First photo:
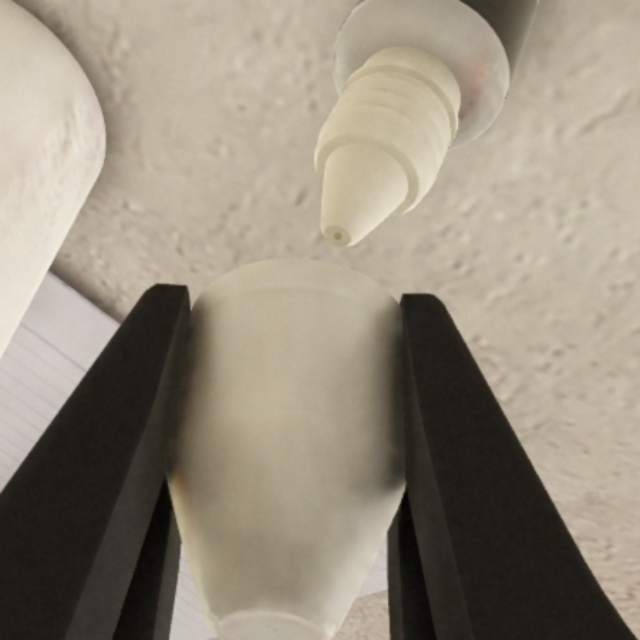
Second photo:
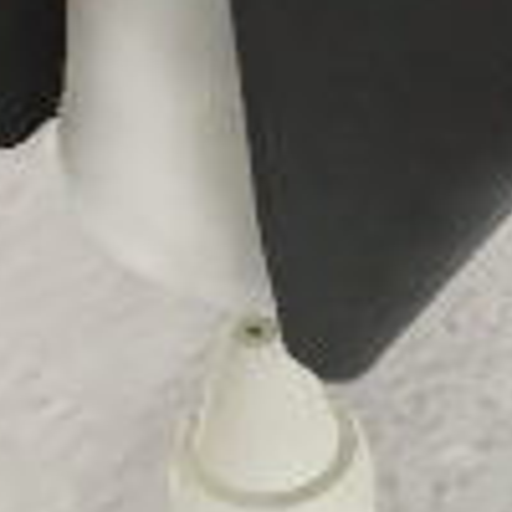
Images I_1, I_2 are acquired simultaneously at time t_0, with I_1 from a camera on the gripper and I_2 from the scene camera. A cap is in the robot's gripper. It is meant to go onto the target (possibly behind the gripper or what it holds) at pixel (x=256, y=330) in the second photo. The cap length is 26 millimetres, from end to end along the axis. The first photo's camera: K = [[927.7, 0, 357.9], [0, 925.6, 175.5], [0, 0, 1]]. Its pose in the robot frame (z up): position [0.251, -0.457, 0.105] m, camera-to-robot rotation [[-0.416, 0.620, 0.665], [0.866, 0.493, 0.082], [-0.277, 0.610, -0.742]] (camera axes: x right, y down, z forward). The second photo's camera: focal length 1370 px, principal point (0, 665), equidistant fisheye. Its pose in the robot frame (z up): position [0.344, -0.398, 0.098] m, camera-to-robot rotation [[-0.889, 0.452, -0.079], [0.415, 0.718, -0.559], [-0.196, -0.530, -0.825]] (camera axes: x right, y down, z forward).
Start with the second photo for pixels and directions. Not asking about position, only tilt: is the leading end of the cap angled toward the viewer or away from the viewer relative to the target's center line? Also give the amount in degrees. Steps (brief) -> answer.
If it were straight, the cap would be seen about 53° from end-on
It's seen about 43° from end-on
Its back end leans 53 - 43 = 10° toward the viewer, so its leading end points away from the viewer
Answer: Away, 10°
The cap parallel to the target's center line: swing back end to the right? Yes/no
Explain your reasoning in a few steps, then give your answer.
Leading end at (244, 164)
10 mm back along its center line: (267, 23)
If it were straight, that would be at (227, 1)
The difference has a component of 37.5 px to the right
At about 21.39 px/mm, that's 37.5 / 21.39 = 1.8 mm
Its back end leans asin(1.8 / 10) = 10° that way, so its leading end points to the left
Answer: No
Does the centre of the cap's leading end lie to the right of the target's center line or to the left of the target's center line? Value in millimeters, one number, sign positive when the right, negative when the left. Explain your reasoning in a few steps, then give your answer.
Leading end at (244, 164), target at (256, 330)
Gap along the axis ≈ 12.5 mm
Pushed straight on, it lands at (259, 334)
Its miss has a component of 2.6 px to the right
Scale that way ≈ 17.09 px/mm
Offset = 2.6 / 17.09 = 0.2 mm
Answer: 0.2
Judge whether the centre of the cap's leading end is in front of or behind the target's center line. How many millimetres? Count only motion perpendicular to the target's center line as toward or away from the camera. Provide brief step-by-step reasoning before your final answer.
The second photo: leading end at (244, 164), target at (256, 330)
The first photo: leading end at (300, 330), target at (338, 235)
Let g be the gap along the axis, d the offset away from the second photo's camera, and s the offset to the right in the second photo
s ≈ 0.2 mm
In the second photo it looks 8.7 mm out along the axis: 0.72 g + 0.7 d = 8.7
In the first photo it looks 9.0 mm out along the axis: 0.72 g - 0.41 d - 0.56 s = 9.0
Solving: g = 12.4 mm, d = -0.4 mm
Answer: In front, 0.4 mm
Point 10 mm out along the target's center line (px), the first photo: (305, 308)
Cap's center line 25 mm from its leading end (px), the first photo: (272, 620)
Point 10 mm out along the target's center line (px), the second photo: (244, 197)
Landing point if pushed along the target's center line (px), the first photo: (341, 237)
